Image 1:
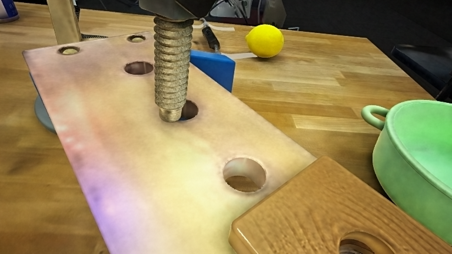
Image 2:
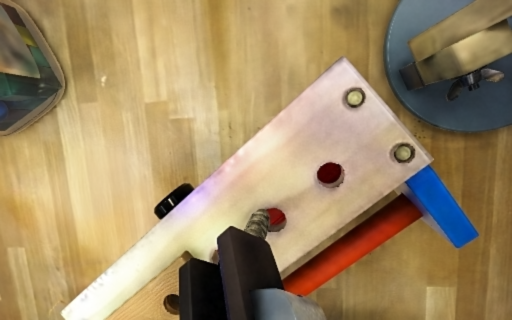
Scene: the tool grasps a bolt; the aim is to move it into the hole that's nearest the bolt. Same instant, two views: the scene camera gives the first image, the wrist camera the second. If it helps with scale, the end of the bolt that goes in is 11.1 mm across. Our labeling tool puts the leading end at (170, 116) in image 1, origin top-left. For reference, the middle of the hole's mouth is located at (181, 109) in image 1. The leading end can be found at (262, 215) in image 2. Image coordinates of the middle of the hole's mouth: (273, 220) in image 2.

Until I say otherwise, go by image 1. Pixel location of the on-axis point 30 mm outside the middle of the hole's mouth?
(179, 38)
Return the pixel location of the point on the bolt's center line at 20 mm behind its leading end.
(171, 72)
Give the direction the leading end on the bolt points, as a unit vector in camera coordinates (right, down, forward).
[-0.18, 0.71, 0.68]
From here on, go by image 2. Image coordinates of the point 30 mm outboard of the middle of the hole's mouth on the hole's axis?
(267, 245)
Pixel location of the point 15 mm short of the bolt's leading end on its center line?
(257, 227)
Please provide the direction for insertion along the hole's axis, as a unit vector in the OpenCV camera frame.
[0.16, -0.15, 0.98]
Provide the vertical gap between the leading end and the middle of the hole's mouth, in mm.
1
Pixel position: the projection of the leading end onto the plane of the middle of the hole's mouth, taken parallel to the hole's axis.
(262, 214)
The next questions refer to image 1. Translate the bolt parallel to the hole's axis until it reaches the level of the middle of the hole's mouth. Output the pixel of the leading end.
(170, 117)
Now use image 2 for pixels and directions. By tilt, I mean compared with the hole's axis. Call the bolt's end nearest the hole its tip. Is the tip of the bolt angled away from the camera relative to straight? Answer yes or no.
no
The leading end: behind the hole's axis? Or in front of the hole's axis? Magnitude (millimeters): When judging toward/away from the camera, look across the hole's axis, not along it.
1 mm in front
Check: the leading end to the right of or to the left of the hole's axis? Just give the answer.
left
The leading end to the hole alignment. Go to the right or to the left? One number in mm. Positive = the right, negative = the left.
7
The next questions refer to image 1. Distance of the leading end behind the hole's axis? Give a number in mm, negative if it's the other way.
-5
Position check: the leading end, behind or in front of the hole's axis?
in front
